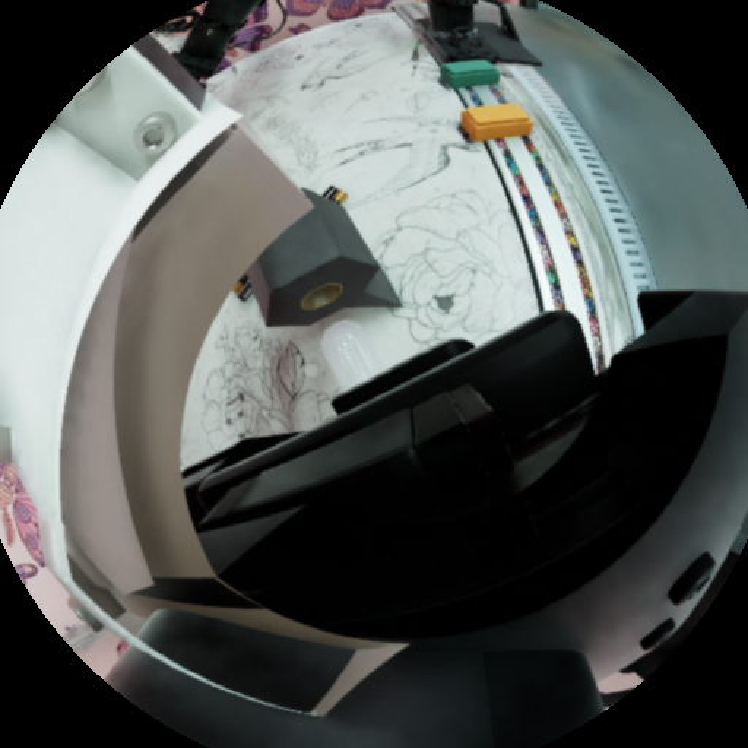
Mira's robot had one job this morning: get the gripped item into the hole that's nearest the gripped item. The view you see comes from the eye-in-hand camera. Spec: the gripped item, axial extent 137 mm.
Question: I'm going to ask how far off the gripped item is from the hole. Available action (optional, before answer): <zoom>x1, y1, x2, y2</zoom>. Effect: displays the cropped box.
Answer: <zoom>220, 210, 450, 440</zoom>
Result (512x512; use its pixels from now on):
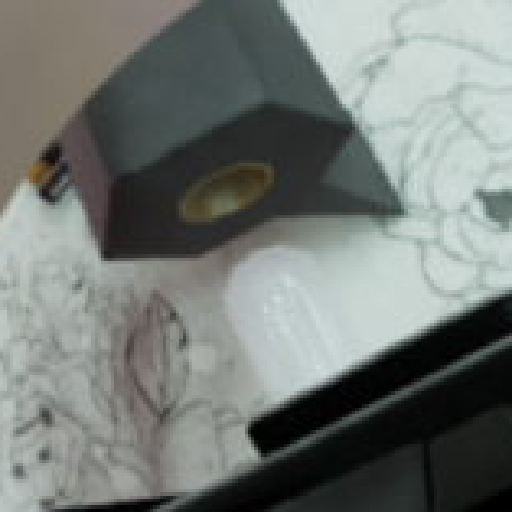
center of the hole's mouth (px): [226, 193]
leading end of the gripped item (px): [255, 255]
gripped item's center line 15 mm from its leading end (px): [294, 331]
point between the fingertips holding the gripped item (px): [385, 490]
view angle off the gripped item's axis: 78°
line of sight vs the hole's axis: 65°
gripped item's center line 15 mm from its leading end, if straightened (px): [292, 331]
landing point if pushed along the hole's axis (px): [209, 157]

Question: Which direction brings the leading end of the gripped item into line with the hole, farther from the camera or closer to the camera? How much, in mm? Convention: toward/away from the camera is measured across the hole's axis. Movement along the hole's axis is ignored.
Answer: 17.9 mm farther
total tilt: 7°
